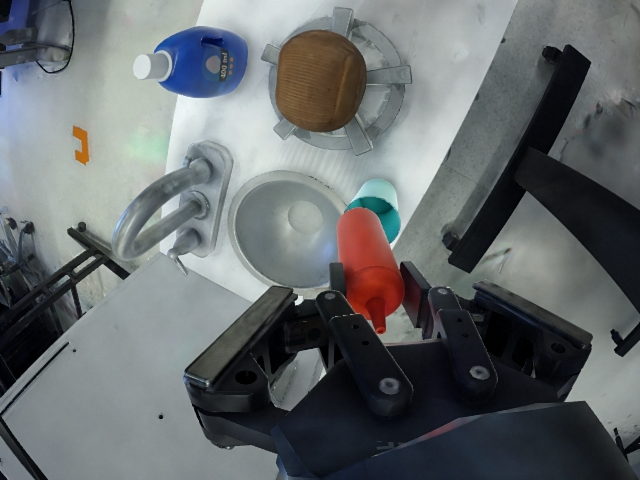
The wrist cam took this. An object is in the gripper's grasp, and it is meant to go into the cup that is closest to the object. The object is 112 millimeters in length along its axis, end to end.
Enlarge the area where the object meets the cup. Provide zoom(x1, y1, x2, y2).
zoom(230, 130, 450, 350)
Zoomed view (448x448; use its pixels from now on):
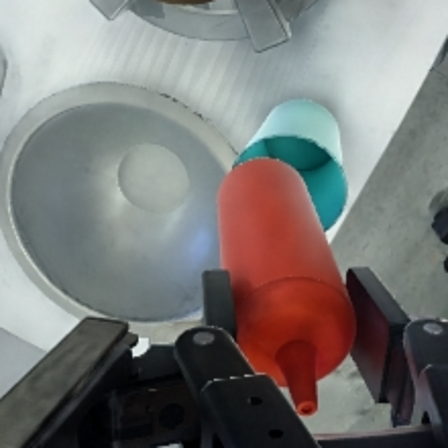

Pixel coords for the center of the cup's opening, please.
(287, 190)

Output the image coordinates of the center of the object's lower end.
(262, 198)

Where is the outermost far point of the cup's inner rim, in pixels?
(273, 238)

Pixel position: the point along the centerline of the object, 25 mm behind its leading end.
(269, 229)

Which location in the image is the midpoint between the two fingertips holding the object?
(284, 299)

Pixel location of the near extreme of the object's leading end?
(272, 157)

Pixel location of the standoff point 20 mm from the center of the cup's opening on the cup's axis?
(282, 212)

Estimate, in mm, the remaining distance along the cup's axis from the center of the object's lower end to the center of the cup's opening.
19 mm

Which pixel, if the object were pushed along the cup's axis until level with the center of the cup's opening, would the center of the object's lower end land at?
(268, 178)

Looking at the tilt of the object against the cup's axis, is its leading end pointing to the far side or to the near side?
Far side

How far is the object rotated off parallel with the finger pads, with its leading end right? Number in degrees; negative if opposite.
1

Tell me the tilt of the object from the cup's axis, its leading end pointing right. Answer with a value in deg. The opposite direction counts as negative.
-13

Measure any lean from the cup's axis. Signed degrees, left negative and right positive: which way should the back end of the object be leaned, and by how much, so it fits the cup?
-13°

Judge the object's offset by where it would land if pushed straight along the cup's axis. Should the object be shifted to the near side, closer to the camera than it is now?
No
